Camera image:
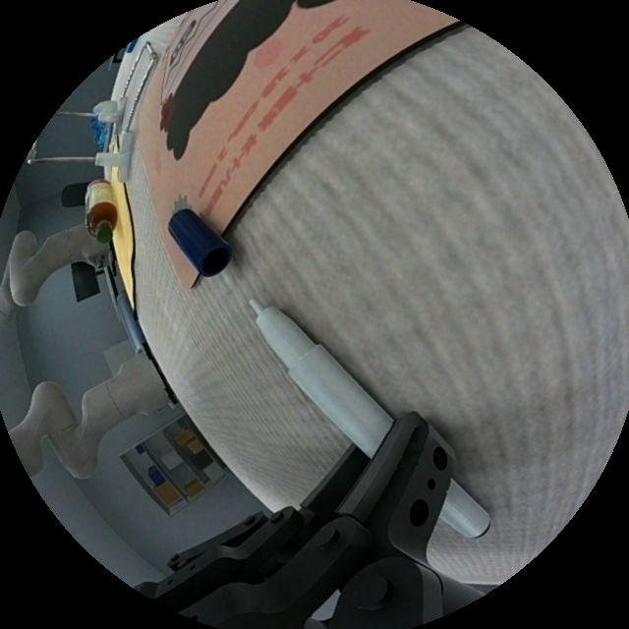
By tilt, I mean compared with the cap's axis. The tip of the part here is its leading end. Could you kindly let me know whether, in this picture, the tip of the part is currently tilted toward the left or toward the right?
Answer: The tip is tilted toward the right.

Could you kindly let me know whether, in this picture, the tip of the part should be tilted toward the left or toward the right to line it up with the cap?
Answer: The tip should be tilted toward the left.

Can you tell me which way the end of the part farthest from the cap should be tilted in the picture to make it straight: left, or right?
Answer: Right

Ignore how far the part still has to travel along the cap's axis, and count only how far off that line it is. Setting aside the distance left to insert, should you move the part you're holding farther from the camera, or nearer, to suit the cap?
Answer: Nearer

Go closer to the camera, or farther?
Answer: Closer.

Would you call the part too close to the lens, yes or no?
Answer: No
